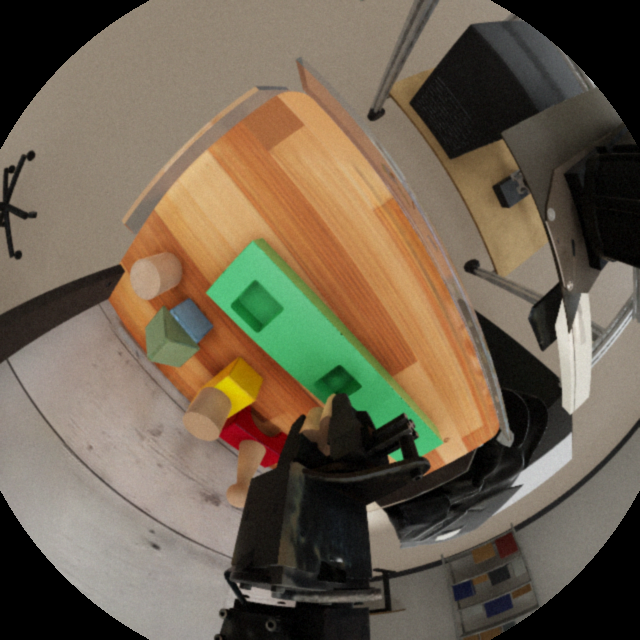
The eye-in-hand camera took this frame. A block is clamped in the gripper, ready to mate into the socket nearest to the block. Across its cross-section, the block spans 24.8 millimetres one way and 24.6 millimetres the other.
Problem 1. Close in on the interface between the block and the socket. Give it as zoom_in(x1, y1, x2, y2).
zoom_in(260, 320, 390, 450)
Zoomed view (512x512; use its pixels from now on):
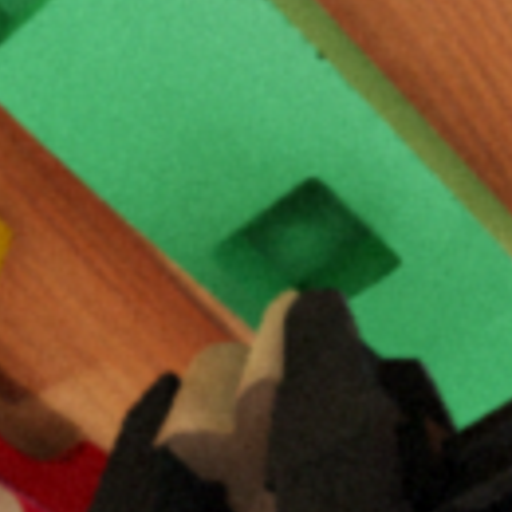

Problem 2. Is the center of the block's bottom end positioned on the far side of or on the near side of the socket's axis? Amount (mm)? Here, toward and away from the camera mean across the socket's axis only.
8.1 mm to the far side

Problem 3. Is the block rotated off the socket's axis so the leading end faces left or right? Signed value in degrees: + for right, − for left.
8.8

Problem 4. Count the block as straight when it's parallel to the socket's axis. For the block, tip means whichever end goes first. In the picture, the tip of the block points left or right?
right

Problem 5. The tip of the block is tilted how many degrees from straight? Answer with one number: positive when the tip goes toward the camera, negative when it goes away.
-10.1°
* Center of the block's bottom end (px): (287, 372)
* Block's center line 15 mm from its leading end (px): (272, 425)
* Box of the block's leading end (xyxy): [185, 284, 391, 451]
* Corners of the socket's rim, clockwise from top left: (202, 252), (314, 172), (406, 262), (296, 334)
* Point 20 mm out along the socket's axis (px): (308, 331)
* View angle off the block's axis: 35.0 degrees
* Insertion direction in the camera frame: [0.03, -0.38, 0.92]
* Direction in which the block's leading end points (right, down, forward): [0.19, -0.21, 0.96]
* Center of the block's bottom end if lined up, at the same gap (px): (308, 336)
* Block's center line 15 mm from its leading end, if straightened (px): (288, 437)
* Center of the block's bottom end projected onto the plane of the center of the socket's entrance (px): (286, 293)
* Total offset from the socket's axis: 8.9 mm
